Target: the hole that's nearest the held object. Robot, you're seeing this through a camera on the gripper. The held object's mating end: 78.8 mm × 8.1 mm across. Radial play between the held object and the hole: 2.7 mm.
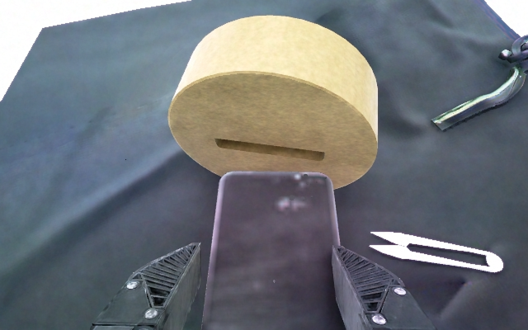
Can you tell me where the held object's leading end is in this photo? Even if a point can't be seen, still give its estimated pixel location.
(275, 174)

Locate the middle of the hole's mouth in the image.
(268, 149)

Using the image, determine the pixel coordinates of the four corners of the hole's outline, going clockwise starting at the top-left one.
(214, 137), (325, 152), (323, 161), (217, 147)

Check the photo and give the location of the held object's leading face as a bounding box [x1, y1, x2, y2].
[228, 170, 324, 177]

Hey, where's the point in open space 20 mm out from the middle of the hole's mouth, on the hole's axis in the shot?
(263, 172)

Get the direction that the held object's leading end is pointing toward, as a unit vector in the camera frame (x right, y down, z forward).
[0.02, -0.83, 0.56]

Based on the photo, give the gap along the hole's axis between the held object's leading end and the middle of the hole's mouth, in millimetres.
20.8

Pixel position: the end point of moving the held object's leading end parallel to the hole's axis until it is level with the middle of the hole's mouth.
(280, 149)

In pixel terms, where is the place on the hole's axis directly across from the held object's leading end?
(263, 173)

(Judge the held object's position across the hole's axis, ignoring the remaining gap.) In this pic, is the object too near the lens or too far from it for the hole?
Too near

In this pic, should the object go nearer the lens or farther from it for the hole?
Farther

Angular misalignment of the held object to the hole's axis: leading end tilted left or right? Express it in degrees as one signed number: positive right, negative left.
-9.0

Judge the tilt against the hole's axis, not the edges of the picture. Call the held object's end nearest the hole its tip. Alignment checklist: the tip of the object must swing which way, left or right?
right

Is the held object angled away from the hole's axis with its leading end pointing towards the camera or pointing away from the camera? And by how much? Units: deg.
5.5 deg away

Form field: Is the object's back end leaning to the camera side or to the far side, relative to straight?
The back end leans 5.5° to the camera side.

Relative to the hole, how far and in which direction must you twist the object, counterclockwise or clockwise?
Twist it 2.3° counterclockwise.

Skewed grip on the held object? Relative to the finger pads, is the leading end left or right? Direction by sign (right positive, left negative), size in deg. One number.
0.0
